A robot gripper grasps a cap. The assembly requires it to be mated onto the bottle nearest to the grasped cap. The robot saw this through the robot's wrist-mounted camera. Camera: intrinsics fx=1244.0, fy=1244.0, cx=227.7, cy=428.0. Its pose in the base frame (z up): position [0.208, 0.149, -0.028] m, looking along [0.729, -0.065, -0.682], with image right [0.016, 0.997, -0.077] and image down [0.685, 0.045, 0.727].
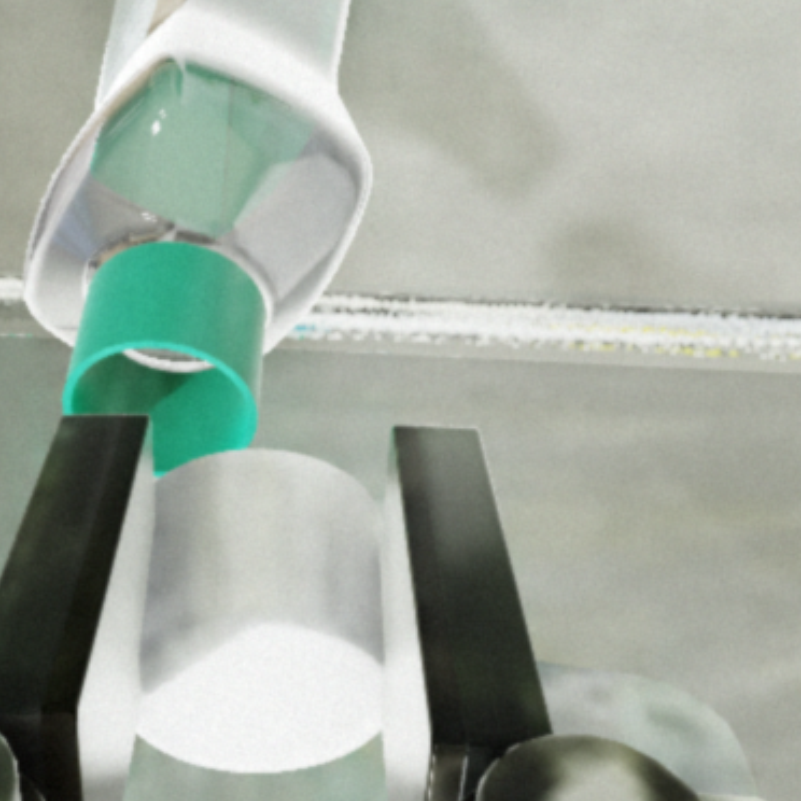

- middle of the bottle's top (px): (159,413)
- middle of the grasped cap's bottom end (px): (255,535)
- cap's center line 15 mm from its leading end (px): (257,673)
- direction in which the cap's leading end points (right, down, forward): [0.00, -0.71, 0.70]
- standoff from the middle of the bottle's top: 16.5 mm
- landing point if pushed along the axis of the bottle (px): (265,407)
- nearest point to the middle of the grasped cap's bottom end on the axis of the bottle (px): (139,540)
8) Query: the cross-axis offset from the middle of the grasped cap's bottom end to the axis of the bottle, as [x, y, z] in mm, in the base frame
[1.6, -10.9, 0.0]
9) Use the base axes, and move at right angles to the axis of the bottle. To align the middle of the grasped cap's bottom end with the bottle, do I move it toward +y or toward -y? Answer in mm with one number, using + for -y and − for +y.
+10.9
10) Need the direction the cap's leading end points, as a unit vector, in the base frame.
[0.03, -0.07, -1.00]
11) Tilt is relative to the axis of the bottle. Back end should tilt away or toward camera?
away
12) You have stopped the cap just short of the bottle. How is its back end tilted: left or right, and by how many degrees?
Right, 4.0°
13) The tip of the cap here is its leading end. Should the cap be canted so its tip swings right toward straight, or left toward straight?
Right
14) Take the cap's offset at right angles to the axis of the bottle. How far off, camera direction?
2.8 mm too close to the camera.
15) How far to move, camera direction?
2.8 mm away from the camera.
